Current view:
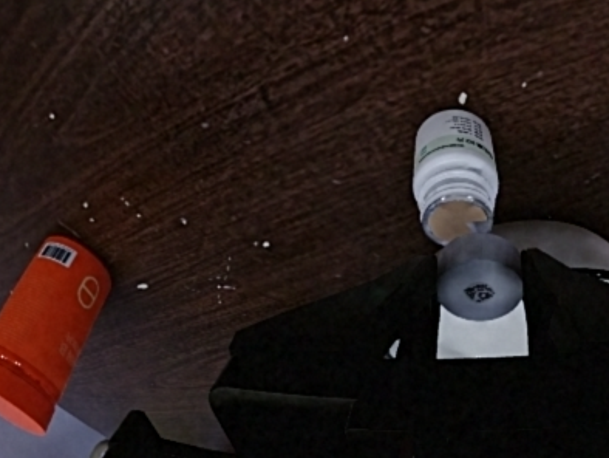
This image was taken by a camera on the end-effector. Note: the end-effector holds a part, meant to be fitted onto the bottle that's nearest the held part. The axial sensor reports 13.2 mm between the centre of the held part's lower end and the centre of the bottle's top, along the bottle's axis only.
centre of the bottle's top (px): [457, 223]
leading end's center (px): [479, 265]
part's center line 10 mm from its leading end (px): [479, 288]
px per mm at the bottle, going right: 3.2
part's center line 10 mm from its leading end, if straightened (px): [482, 291]
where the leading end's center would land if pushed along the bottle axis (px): [477, 235]
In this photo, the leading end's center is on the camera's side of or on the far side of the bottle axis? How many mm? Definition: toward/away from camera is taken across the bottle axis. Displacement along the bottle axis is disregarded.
far side, 6 mm
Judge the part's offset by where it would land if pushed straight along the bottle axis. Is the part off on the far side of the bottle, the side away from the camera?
Yes
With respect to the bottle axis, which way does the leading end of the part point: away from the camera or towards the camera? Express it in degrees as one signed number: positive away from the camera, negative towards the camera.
7
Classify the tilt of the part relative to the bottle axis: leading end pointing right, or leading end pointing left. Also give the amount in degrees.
right, 4°
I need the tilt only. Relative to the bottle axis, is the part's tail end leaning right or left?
left
